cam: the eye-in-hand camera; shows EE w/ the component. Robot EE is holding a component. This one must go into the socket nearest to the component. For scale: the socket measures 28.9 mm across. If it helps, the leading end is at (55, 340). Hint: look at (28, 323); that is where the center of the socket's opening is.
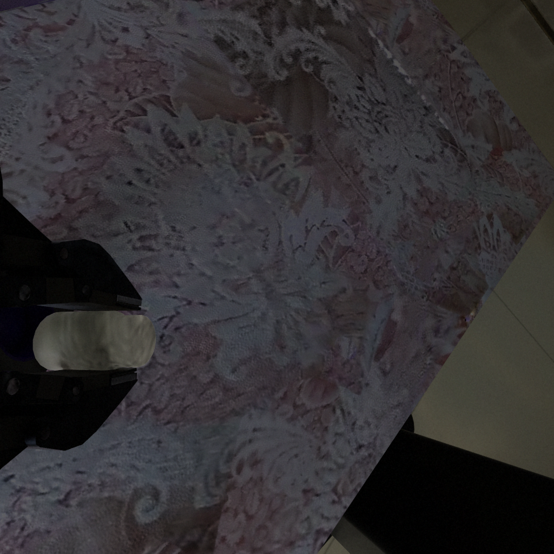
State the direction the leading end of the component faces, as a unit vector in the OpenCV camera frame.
[-0.98, 0.04, 0.21]

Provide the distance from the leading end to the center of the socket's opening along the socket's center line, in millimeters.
4

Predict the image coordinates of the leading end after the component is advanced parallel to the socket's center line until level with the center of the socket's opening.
(47, 340)

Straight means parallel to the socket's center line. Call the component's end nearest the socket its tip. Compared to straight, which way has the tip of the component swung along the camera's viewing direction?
Away from the camera

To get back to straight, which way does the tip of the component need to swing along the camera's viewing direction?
Toward the camera

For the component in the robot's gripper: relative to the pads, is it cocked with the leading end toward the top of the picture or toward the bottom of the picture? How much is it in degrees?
0°

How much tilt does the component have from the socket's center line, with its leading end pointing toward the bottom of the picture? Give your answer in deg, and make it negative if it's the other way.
-1

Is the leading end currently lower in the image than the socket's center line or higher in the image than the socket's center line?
Lower

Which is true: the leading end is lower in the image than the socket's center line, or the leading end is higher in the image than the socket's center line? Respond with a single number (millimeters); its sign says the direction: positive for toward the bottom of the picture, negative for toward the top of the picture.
8

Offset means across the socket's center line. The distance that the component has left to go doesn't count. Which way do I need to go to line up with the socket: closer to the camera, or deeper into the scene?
Closer to the camera.

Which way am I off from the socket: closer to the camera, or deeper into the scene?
Deeper into the scene.
